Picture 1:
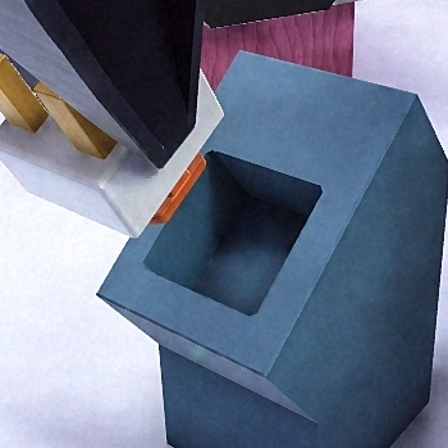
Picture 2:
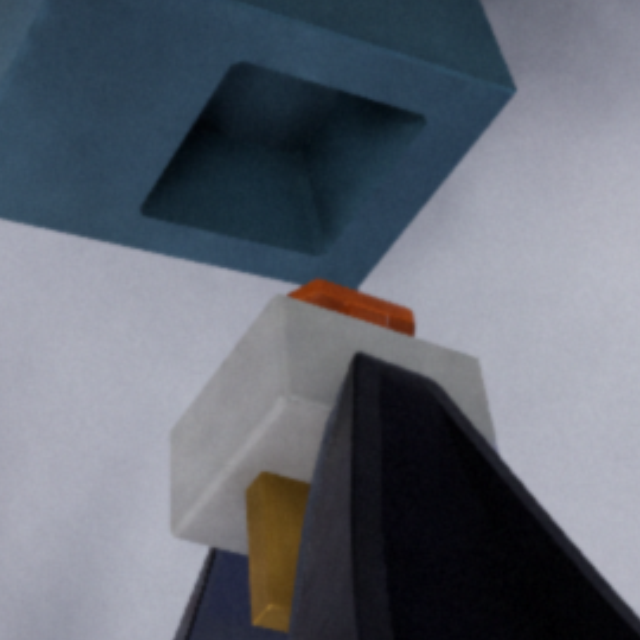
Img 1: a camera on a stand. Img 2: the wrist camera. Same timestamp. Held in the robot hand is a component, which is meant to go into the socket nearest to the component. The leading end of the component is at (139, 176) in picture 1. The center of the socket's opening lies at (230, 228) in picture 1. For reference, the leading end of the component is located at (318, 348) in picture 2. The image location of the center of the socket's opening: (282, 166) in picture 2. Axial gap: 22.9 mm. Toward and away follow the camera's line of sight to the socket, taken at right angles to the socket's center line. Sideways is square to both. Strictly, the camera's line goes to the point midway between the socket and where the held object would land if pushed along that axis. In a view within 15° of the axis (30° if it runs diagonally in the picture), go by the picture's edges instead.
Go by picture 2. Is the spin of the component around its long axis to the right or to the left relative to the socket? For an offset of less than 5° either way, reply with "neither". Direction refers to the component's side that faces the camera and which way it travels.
neither
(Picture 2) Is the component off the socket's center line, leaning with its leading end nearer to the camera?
No
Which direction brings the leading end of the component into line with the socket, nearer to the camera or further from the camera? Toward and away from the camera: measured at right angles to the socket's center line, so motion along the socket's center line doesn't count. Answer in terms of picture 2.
Nearer
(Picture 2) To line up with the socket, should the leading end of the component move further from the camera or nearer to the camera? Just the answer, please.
Nearer
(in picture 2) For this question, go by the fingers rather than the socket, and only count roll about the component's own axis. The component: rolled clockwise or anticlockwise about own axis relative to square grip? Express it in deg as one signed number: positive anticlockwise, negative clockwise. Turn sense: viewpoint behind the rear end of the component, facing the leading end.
-1
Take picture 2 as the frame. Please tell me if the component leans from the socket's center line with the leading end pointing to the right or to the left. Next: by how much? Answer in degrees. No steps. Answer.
Right, 5°
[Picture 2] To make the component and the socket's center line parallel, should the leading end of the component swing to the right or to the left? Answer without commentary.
Left
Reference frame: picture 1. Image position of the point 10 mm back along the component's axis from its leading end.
(115, 141)
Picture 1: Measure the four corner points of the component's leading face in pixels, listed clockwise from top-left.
(120, 124), (214, 158), (161, 234), (68, 194)
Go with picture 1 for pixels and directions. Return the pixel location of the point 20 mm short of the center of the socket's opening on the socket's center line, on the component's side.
(183, 176)
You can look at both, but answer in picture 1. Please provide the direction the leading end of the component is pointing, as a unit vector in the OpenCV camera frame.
[0.38, 0.56, 0.74]
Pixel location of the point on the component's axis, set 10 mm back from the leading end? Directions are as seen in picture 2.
(325, 418)
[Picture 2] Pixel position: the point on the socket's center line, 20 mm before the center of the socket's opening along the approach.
(311, 292)
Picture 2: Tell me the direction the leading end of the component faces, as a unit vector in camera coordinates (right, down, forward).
[-0.08, -0.67, 0.74]
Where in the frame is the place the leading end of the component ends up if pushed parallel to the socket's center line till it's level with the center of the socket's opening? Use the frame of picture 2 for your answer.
(285, 203)
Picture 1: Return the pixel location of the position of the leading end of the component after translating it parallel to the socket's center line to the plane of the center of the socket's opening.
(196, 235)
